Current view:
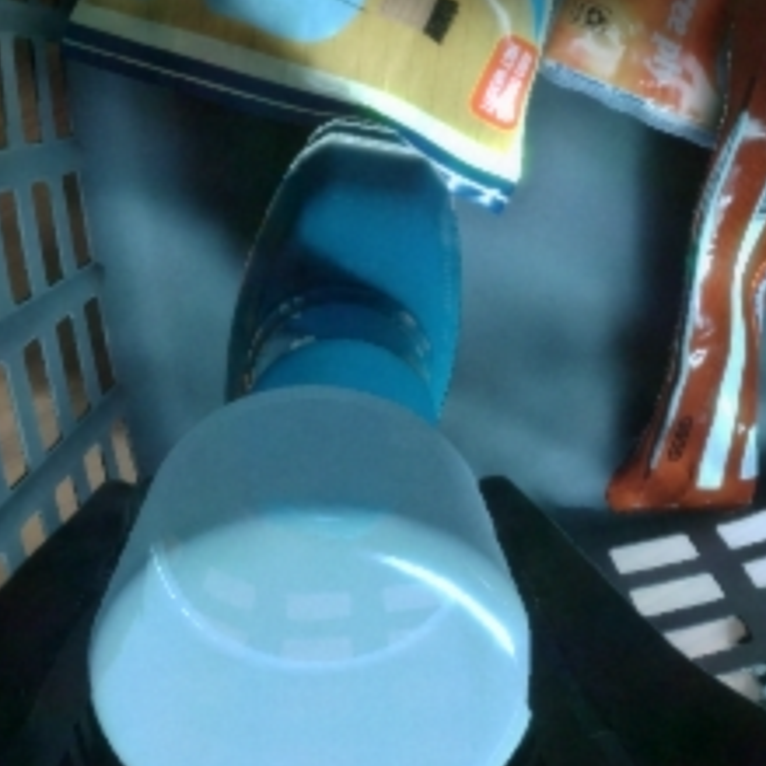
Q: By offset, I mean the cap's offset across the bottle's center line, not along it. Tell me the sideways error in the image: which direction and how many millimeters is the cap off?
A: Left, 2.4 mm
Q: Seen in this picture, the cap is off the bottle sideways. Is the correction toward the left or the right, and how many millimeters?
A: Toward the right, 2.4 mm
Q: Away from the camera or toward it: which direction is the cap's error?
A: Toward the camera.
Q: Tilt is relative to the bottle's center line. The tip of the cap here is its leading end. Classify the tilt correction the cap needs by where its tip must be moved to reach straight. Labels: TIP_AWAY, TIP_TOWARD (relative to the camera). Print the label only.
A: TIP_AWAY
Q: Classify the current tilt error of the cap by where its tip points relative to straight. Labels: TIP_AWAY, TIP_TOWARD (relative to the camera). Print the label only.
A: TIP_TOWARD
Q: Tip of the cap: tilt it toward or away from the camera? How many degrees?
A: Away, 1.9°
